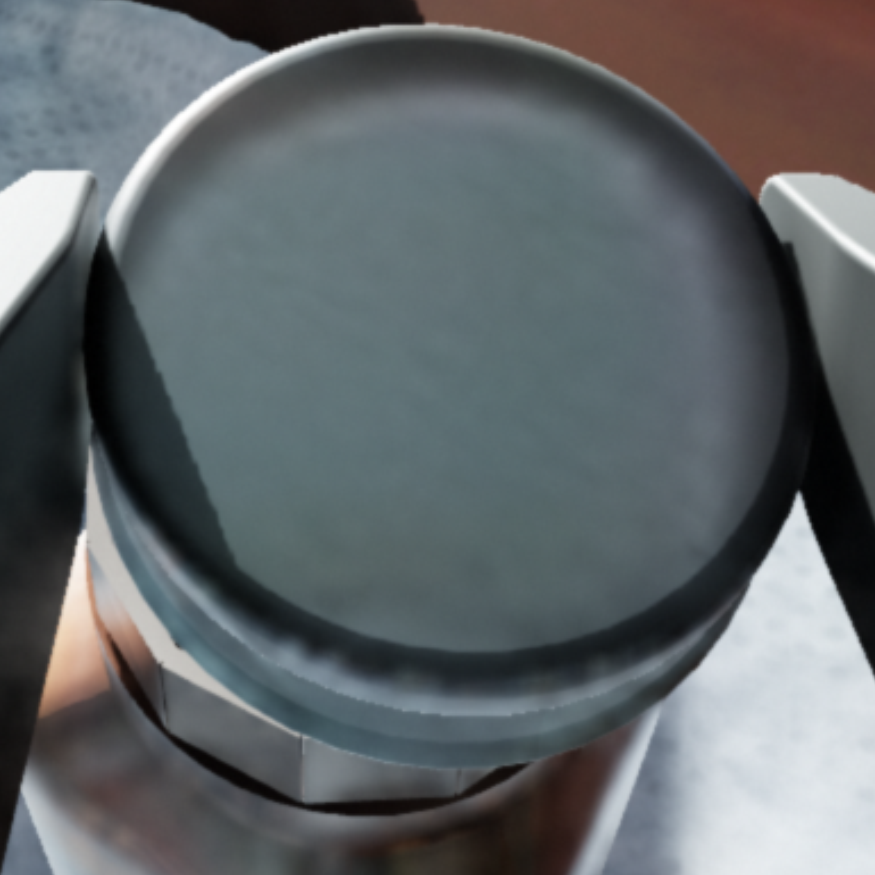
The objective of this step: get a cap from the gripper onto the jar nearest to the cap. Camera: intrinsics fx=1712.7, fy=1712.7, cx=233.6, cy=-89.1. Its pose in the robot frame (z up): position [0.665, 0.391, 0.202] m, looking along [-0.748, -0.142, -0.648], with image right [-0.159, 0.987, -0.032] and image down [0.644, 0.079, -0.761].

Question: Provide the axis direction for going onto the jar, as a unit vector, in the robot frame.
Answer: [0.00, 0.00, -1.00]
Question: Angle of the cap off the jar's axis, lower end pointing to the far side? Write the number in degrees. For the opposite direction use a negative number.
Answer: 8
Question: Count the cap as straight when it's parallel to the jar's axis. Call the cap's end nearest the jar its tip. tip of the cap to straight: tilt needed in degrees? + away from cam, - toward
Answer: -8°
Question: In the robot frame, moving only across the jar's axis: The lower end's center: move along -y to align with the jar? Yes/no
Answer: yes
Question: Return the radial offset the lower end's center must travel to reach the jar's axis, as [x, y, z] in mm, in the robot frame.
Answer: [0.4, -4.3, 0.0]
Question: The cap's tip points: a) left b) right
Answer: a
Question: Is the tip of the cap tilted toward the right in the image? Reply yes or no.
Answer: no
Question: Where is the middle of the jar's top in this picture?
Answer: (356, 462)
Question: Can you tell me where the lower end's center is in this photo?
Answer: (427, 406)
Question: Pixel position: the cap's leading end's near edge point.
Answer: (411, 769)
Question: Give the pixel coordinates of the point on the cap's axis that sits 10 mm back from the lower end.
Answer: (442, 331)
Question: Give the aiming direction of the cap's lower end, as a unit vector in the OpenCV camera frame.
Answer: [0.00, 0.66, 0.75]
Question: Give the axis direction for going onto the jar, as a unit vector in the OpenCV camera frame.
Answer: [0.03, 0.76, 0.65]
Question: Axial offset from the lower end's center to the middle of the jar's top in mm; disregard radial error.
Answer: 7 mm
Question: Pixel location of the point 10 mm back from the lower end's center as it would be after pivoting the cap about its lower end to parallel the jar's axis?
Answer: (434, 308)
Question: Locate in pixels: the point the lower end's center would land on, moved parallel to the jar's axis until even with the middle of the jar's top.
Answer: (423, 465)
